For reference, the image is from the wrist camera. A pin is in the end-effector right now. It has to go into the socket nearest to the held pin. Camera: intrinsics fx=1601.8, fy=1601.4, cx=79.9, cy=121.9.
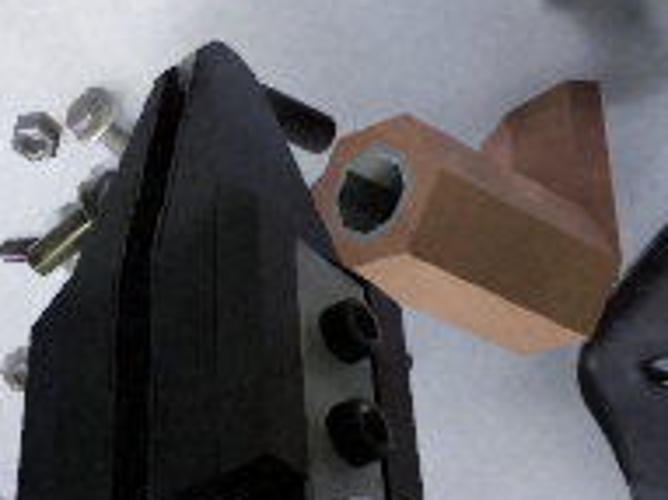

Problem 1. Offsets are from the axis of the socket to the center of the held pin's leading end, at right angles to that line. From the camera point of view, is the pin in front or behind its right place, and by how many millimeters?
Behind, 3.4 mm

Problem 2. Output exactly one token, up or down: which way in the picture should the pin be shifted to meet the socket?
down

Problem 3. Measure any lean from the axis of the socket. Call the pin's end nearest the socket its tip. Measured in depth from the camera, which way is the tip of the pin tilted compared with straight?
Toward the camera

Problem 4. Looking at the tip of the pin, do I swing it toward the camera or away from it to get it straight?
Away

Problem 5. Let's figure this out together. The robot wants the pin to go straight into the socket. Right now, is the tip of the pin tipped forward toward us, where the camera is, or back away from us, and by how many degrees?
Forward toward us, 4 degrees.
